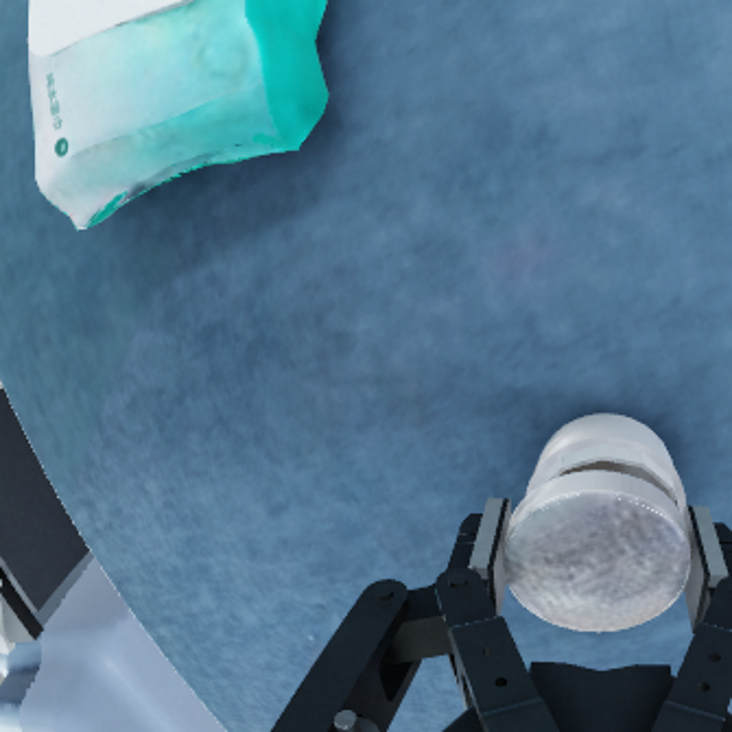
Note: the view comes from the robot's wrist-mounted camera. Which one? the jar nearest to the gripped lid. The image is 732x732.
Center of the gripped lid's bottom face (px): (597,545)
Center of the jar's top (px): (605,524)
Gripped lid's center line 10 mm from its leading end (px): (597,567)
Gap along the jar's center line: 11.9 mm
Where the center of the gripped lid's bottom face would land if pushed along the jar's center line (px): (597,523)
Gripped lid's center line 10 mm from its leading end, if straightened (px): (597,565)

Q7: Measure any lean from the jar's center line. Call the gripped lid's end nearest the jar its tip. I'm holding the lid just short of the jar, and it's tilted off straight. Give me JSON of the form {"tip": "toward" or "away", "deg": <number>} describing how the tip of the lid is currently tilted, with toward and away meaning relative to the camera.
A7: {"tip": "toward", "deg": 4}

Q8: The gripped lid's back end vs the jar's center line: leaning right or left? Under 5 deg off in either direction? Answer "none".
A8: none

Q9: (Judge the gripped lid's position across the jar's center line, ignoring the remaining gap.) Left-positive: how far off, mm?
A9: 2.7 mm
